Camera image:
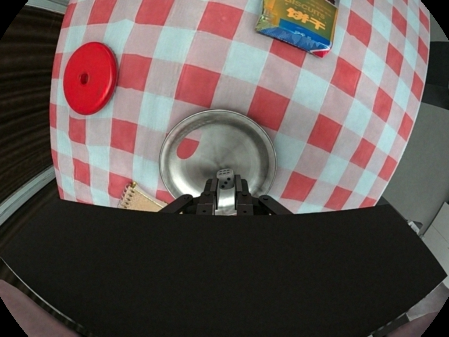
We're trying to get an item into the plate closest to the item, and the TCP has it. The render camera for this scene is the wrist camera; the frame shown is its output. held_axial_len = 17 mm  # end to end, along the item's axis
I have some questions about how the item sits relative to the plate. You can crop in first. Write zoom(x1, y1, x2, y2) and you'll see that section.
zoom(140, 60, 370, 290)
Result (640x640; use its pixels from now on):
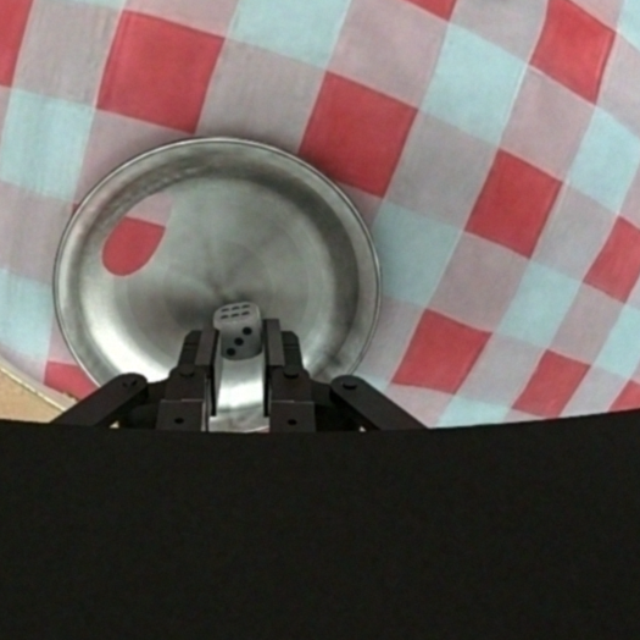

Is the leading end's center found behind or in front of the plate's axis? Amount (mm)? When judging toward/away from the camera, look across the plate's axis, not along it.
behind, 6 mm

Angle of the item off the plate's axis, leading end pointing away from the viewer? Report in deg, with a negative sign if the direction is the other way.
0

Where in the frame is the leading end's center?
(240, 321)

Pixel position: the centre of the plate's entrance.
(215, 304)

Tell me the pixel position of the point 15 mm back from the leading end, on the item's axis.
(239, 339)

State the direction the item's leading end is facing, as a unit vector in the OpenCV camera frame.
[0.03, -0.42, 0.91]

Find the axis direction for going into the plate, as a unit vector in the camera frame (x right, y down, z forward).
[0.01, -0.42, 0.91]

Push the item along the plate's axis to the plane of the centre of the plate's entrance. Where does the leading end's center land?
(240, 318)
